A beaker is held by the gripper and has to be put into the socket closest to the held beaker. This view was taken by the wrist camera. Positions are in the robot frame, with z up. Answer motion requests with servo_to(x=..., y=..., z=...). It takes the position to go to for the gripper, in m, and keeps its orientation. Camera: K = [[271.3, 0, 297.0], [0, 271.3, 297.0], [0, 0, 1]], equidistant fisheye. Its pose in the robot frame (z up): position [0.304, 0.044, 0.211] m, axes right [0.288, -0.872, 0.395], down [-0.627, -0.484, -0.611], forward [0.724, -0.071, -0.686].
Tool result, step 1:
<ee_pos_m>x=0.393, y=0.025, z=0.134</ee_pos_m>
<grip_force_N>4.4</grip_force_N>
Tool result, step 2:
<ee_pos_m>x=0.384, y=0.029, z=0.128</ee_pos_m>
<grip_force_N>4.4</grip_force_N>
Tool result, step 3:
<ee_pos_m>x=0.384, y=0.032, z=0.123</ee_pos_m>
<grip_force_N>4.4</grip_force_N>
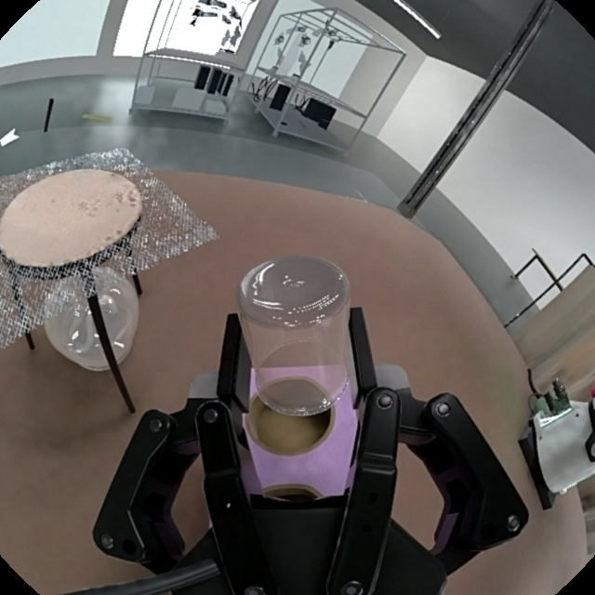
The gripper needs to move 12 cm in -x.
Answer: servo_to(x=0.264, y=0.032, z=0.123)
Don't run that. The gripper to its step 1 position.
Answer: servo_to(x=0.393, y=0.025, z=0.134)
